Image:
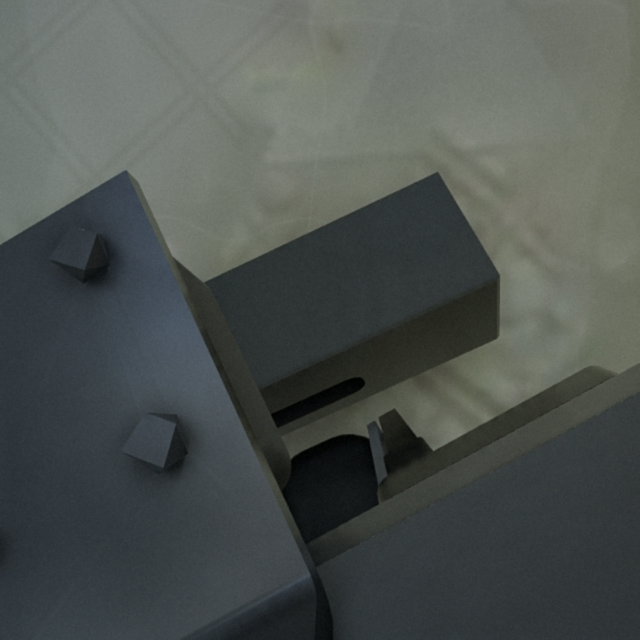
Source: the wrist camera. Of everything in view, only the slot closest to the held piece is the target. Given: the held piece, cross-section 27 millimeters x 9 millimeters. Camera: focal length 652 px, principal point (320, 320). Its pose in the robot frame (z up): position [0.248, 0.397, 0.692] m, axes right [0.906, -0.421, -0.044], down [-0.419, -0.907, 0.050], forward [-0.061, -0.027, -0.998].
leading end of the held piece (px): (319, 446)
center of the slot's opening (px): (307, 406)
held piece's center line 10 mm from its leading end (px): (335, 486)
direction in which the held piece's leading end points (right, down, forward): [-0.35, -0.78, 0.52]
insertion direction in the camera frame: [-0.35, -0.82, 0.45]
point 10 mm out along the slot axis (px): (323, 447)
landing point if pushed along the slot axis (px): (308, 418)

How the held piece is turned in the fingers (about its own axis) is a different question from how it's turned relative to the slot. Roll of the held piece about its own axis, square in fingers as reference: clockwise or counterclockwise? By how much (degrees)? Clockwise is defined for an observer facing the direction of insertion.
5° clockwise

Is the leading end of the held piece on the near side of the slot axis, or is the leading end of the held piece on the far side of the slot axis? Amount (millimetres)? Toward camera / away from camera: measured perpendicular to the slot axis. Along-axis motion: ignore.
8 mm to the far side

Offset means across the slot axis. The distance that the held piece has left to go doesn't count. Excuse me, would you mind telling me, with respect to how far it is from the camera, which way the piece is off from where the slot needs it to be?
Too far from the camera

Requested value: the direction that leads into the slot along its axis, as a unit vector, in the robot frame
[0.00, 0.88, -0.48]

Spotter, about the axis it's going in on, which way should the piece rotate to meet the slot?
Counterclockwise

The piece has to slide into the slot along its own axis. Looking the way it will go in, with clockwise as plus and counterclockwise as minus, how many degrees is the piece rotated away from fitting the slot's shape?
+3°

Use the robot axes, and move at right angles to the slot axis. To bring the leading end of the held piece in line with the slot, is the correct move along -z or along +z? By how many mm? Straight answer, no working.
7 mm +z

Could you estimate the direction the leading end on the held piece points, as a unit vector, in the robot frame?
[-0.02, 0.84, -0.55]

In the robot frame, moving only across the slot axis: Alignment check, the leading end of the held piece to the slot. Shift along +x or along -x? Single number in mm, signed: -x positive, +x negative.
-2

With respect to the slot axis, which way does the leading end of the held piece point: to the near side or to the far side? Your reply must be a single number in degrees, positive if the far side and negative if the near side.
5

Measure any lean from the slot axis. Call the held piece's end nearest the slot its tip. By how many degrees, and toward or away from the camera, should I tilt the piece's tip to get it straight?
5 degrees, toward the camera.
